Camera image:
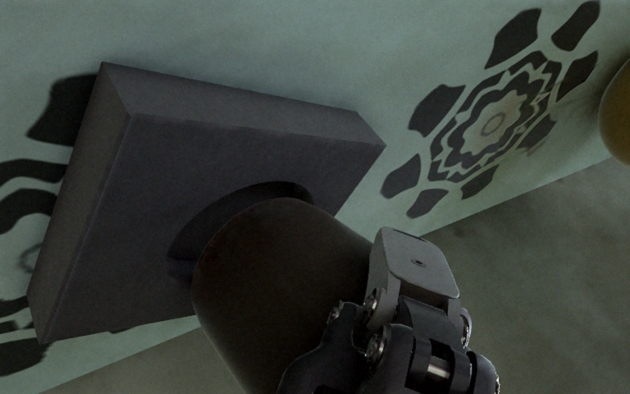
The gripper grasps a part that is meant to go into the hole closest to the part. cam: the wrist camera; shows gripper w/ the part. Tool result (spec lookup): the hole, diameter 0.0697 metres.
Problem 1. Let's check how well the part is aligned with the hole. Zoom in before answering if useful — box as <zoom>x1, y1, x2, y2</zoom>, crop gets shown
<zoom>90, 104, 380, 394</zoom>
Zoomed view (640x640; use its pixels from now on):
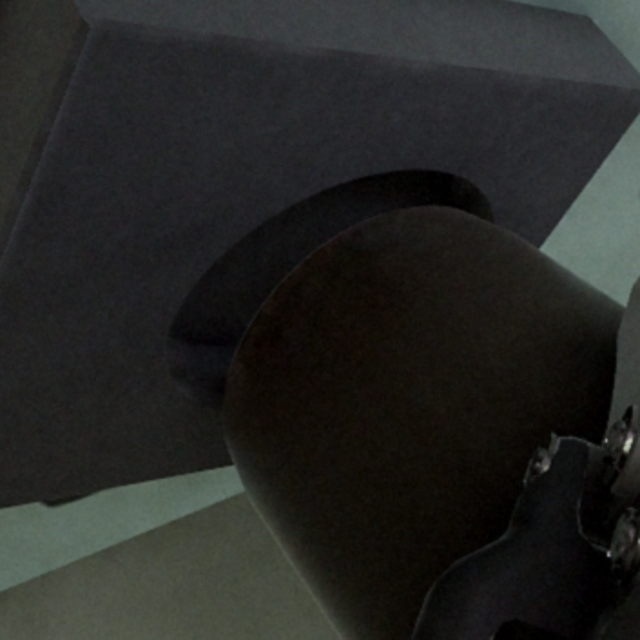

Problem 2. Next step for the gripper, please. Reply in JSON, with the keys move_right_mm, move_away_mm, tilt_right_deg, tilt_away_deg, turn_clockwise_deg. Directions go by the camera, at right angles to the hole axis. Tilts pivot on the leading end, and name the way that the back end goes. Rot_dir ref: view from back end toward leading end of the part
{"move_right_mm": -0.3, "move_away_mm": 0.3, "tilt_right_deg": -12, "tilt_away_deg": 11, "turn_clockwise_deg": 0}

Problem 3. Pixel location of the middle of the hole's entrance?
(341, 299)

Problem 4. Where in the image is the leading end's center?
(371, 349)

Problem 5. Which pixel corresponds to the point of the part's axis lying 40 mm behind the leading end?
(505, 481)

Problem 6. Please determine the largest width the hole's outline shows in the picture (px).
362 px

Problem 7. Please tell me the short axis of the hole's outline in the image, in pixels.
186 px

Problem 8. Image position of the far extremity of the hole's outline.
(381, 368)

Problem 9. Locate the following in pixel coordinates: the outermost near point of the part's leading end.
(306, 250)

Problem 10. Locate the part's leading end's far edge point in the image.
(423, 427)

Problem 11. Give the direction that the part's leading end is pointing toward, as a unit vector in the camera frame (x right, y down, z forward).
[-0.63, -0.47, 0.62]

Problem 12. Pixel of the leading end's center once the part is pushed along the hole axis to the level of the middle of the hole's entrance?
(342, 297)
